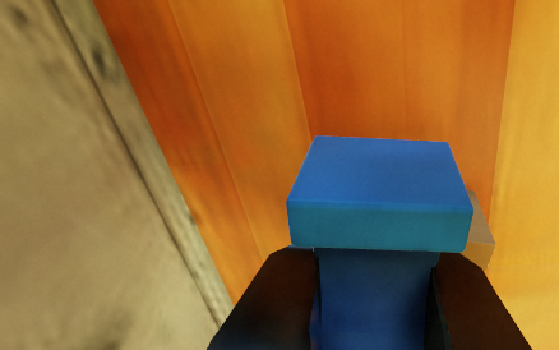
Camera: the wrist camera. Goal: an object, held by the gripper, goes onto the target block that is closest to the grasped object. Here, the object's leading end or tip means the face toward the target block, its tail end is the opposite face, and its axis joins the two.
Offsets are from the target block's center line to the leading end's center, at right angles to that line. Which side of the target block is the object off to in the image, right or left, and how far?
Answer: Left, 15.7 mm

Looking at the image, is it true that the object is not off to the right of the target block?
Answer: Yes

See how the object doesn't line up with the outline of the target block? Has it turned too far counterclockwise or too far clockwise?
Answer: counterclockwise

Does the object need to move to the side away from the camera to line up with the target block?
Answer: Yes
